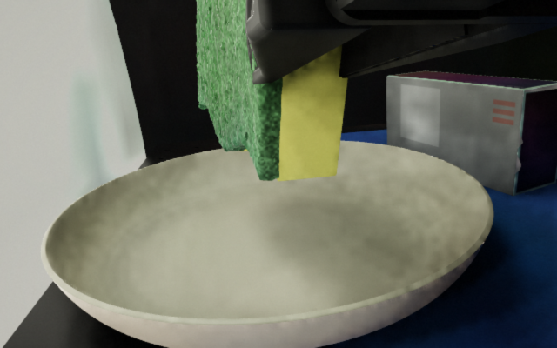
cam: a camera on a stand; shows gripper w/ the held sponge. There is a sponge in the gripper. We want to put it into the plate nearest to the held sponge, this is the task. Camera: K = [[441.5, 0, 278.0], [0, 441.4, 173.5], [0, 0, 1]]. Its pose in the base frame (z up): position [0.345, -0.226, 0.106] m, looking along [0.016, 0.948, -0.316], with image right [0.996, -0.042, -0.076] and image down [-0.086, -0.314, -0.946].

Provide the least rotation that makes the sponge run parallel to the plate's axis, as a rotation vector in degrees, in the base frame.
[-4, -6, 0]

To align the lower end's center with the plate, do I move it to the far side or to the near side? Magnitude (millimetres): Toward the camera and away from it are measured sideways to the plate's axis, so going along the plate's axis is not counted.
9.3 mm to the far side

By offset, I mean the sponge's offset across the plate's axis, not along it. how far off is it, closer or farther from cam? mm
closer, 9.3 mm

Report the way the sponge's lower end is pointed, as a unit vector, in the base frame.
[-0.11, 0.08, -0.99]

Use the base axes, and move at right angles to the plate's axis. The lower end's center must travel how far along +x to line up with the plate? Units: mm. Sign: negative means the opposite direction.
3.4

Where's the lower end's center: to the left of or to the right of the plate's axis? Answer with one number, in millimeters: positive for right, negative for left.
-3.6

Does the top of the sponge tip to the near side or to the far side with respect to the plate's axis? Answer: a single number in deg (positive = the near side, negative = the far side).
5

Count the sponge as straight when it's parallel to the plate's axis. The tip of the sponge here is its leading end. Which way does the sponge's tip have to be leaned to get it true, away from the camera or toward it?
Toward

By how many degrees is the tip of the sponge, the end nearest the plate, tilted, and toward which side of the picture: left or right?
6° to the left

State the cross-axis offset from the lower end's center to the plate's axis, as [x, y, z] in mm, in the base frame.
[3.4, 9.4, 0.0]

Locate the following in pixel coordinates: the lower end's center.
[253, 147]

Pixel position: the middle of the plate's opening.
[266, 193]

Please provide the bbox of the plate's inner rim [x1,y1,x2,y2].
[47, 141, 486, 318]

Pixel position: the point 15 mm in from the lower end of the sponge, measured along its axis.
[254, 114]

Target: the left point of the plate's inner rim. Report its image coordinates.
[63, 213]

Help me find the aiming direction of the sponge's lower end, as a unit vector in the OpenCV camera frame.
[-0.04, 0.92, 0.38]

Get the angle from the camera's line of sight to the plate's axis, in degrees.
69

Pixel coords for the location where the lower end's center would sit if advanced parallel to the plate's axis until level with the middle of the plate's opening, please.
[259, 201]
